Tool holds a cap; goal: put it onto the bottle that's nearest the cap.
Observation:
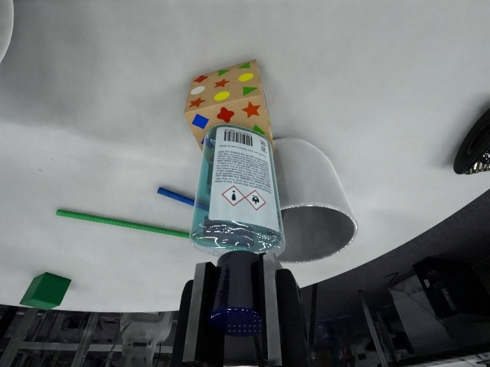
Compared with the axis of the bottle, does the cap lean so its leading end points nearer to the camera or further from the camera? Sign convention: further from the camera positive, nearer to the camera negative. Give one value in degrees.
10
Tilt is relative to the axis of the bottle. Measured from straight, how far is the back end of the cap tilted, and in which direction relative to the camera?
10°, toward the camera
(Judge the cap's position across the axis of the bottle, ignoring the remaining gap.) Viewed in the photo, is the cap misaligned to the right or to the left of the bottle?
Right
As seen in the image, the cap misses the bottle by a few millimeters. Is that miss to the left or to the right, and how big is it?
To the right, 1.5 mm
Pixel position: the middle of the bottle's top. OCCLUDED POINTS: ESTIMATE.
(238, 254)
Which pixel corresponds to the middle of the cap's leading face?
(241, 265)
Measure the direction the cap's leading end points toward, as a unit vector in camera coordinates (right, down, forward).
[0.05, -0.61, 0.79]
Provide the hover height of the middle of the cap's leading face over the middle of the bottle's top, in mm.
6.0 mm
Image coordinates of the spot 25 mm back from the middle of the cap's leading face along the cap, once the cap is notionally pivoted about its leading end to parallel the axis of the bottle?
(242, 324)
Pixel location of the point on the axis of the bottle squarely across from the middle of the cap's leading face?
(238, 265)
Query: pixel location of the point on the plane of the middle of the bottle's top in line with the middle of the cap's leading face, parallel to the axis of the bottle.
(241, 253)
